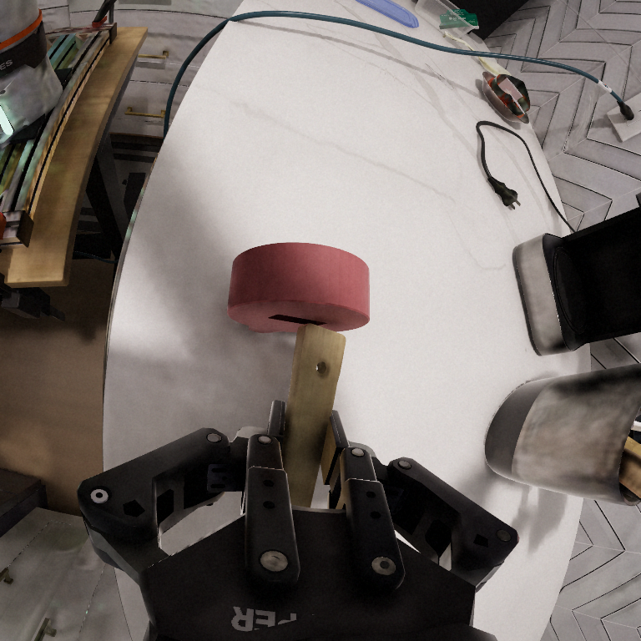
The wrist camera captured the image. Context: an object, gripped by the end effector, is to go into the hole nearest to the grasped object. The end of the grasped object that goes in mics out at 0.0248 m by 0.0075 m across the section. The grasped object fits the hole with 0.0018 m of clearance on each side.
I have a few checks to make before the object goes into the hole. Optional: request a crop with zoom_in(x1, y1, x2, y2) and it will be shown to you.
zoom_in(190, 310, 420, 540)
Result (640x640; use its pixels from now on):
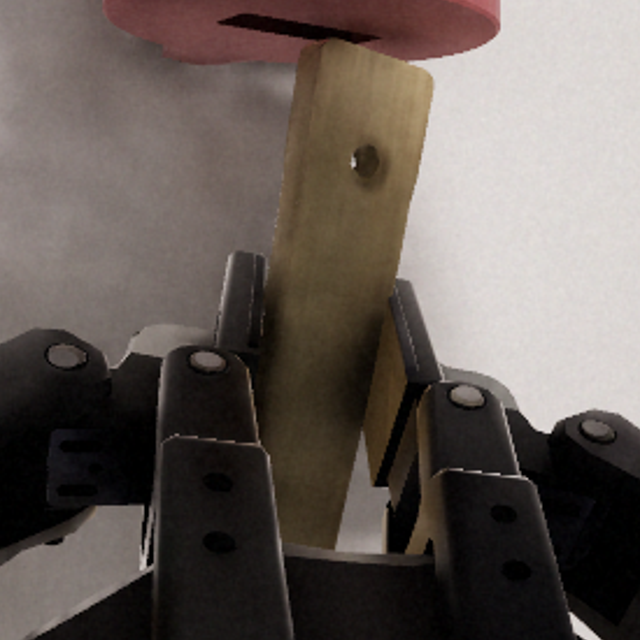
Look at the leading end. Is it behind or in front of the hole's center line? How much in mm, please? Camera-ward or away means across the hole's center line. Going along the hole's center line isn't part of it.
Behind, 2.0 mm
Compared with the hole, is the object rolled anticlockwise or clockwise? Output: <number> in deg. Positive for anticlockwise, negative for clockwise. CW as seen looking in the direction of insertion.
0.3
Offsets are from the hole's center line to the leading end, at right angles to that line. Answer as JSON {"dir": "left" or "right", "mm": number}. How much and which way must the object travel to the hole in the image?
{"dir": "left", "mm": 12.5}
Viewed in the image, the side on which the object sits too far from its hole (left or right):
Right
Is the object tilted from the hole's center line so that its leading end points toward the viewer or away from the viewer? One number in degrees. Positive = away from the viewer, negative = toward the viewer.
3.6
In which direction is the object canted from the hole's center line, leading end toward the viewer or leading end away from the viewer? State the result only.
Away
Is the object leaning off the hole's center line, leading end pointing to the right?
Yes
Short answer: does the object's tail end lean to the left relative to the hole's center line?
Yes
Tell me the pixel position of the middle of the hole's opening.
(300, 30)
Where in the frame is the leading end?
(370, 54)
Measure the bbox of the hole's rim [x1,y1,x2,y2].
[213, 12, 385, 46]
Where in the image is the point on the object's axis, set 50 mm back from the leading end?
(325, 337)
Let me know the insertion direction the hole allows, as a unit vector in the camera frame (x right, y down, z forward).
[0.03, -0.98, 0.21]
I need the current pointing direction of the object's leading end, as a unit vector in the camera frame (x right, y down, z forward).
[0.15, -0.95, 0.27]
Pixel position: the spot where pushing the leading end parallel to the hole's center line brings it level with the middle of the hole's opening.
(371, 35)
